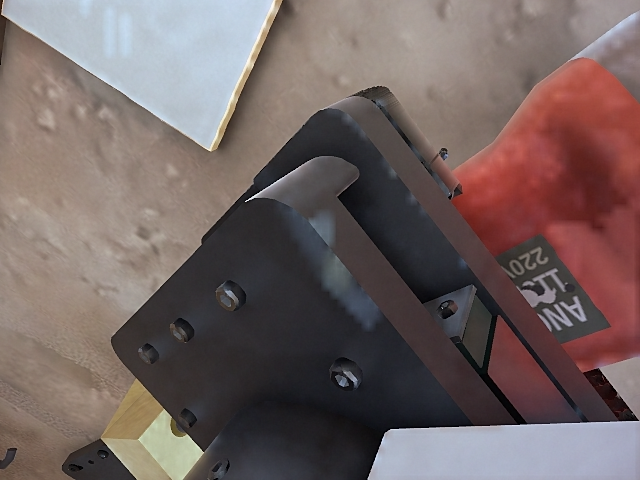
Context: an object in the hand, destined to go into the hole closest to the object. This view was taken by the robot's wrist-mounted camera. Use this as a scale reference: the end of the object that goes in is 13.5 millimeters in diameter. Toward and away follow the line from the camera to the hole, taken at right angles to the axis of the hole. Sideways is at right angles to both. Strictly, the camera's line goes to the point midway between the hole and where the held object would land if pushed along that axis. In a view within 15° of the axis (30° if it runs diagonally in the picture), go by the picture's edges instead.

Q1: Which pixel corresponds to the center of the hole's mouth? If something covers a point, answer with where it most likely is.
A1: (182, 422)

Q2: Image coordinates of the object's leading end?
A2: (185, 422)

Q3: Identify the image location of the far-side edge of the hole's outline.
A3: (193, 422)

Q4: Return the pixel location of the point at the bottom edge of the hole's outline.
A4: (180, 437)

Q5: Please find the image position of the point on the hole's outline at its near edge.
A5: (170, 422)

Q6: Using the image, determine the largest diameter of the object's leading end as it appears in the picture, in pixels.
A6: 23 px

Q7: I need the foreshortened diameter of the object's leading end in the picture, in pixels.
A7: 20 px

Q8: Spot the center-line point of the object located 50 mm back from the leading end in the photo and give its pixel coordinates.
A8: (232, 398)

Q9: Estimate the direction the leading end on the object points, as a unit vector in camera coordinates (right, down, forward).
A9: [-0.67, 0.50, 0.55]

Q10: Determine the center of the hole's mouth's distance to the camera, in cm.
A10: 25.0 cm

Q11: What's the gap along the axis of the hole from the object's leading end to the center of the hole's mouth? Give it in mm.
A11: 2 mm

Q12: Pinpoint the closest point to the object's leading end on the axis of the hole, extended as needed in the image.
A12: (184, 422)

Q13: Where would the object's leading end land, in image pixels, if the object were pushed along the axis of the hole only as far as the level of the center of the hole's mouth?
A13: (182, 422)

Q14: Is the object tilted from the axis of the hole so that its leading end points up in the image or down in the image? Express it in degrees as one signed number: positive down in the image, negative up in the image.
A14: +12.4

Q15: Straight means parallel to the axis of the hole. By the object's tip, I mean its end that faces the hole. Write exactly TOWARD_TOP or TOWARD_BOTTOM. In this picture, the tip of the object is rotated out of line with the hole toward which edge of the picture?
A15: TOWARD_BOTTOM

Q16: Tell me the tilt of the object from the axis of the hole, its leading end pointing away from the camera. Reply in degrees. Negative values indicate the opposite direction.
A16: +11.3
